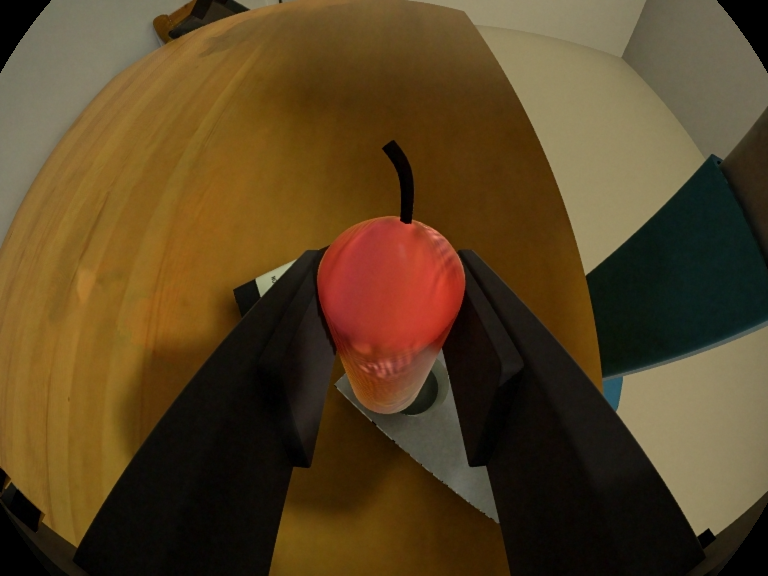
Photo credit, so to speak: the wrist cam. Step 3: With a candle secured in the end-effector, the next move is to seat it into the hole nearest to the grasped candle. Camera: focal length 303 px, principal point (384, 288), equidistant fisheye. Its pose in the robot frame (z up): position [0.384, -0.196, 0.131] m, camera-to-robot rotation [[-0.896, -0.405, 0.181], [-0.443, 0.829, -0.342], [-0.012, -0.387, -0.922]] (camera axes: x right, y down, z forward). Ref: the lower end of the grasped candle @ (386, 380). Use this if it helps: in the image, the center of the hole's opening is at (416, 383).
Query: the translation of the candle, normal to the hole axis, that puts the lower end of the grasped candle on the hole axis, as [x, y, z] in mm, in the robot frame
[-10.9, -4.7, 0.0]
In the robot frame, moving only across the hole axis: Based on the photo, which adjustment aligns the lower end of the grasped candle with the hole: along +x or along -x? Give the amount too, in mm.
-x, 10.9 mm
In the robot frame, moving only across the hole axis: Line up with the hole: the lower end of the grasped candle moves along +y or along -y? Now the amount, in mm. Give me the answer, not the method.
-y, 4.7 mm
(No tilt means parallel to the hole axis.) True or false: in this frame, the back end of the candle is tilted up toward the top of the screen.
True
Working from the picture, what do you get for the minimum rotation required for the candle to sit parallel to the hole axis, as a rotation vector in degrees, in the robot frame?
[-9, -4, 0]
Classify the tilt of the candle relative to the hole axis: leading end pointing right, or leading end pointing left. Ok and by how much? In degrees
Left, 1°
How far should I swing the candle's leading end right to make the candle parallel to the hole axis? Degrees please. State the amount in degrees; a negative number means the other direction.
1
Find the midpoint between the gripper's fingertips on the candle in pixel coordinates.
(389, 295)
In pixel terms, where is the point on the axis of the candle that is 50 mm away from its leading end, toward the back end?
(387, 324)
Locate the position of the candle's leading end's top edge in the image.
(386, 349)
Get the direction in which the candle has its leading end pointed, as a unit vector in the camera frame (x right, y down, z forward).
[0.00, 0.54, 0.84]
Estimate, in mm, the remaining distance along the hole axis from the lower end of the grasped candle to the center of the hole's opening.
Can't tell exactly from nearly end-on: about 3 to 17 mm. A side view would help.
